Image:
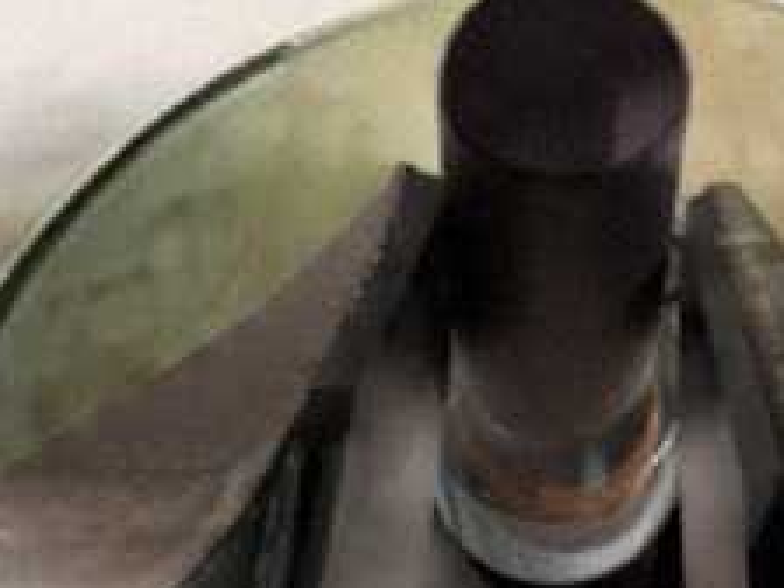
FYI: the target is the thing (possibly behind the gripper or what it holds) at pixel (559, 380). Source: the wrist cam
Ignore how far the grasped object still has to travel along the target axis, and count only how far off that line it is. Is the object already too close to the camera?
No
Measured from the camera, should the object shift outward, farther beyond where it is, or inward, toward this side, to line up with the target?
Inward
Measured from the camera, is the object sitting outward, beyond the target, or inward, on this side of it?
Outward
